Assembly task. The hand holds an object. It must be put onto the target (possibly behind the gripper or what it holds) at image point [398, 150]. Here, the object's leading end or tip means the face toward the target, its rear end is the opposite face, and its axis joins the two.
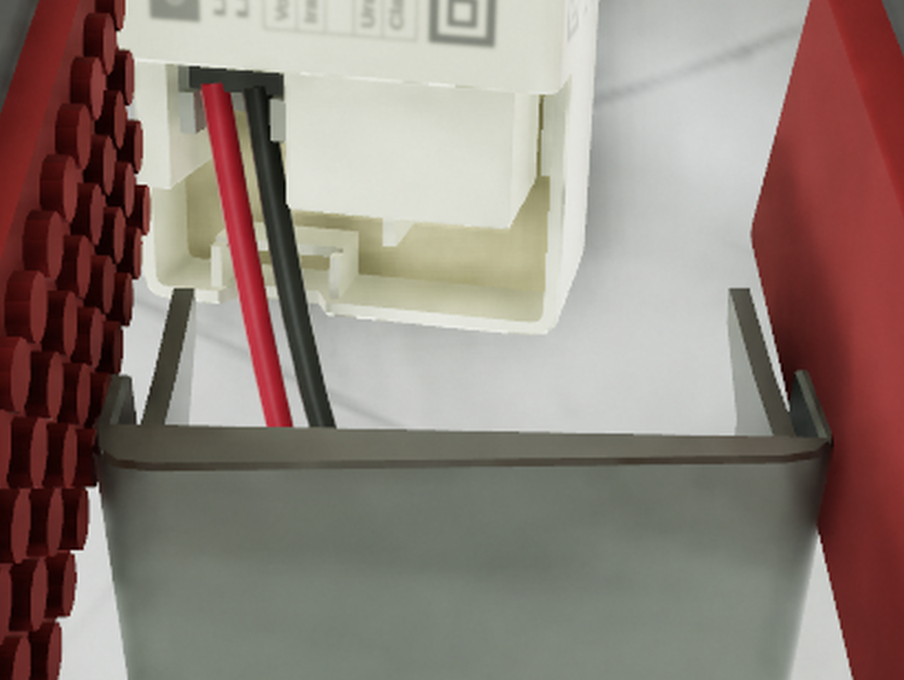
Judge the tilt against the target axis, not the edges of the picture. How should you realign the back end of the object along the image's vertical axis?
Tilt it up
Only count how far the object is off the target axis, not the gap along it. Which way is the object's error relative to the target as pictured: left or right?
Right
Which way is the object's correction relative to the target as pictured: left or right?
Left
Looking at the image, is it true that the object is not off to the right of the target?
No
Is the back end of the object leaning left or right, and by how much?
Right, 12°
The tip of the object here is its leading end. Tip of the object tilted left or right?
Left
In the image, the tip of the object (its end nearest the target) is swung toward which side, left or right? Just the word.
left
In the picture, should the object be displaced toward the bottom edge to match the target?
No
